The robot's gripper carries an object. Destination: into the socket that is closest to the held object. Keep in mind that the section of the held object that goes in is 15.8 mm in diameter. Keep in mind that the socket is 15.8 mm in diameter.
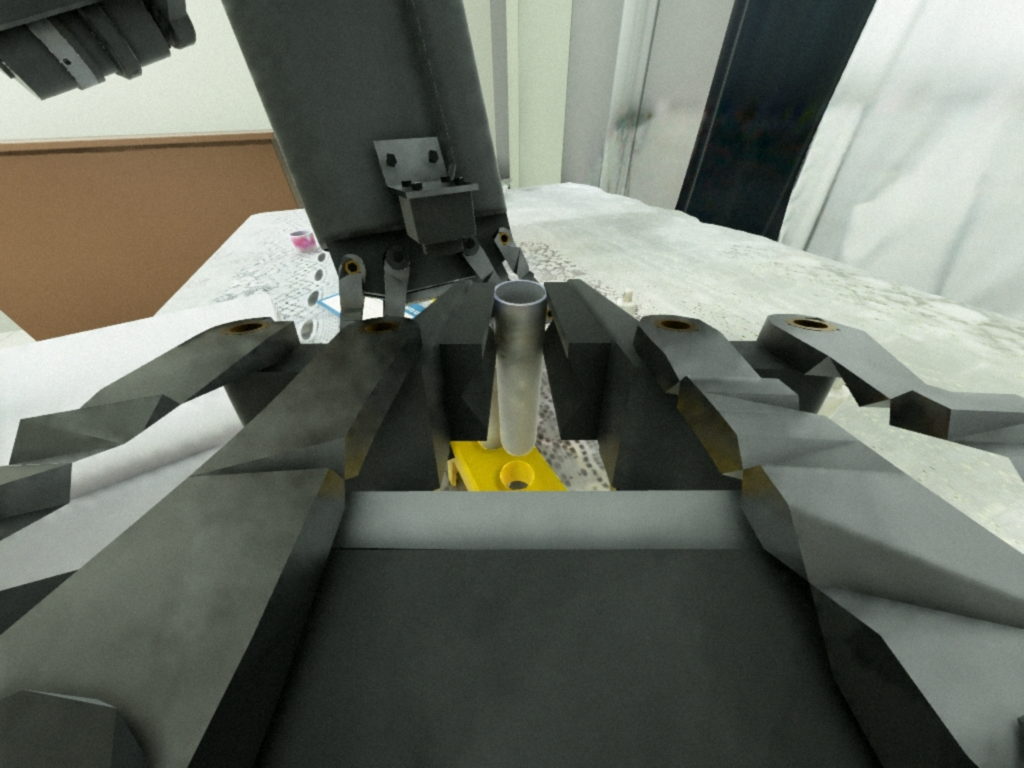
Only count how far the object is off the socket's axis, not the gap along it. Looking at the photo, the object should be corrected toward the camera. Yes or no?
Yes
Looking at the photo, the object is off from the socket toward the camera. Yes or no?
No
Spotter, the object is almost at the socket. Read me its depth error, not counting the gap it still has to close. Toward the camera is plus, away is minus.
-2 mm
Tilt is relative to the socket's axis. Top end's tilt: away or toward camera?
toward
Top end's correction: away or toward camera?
away
